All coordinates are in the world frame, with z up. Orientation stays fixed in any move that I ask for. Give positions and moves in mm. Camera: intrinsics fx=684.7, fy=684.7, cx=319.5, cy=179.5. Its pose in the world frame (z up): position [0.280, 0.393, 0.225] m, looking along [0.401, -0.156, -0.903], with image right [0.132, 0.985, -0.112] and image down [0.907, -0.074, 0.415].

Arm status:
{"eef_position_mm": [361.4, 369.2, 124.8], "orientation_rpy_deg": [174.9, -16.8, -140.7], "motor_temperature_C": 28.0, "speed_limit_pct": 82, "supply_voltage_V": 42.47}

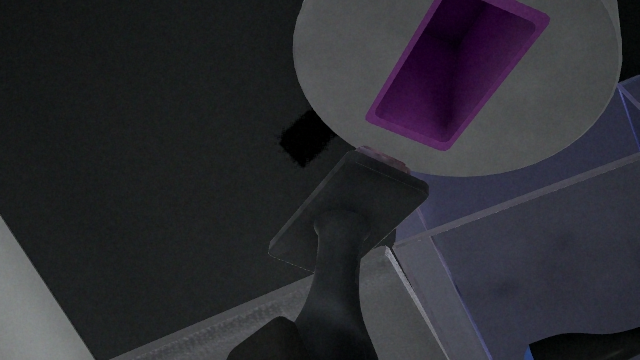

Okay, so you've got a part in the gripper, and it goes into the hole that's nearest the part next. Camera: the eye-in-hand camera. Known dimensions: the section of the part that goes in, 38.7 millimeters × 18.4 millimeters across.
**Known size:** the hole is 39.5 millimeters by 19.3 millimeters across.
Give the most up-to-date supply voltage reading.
42.47 V
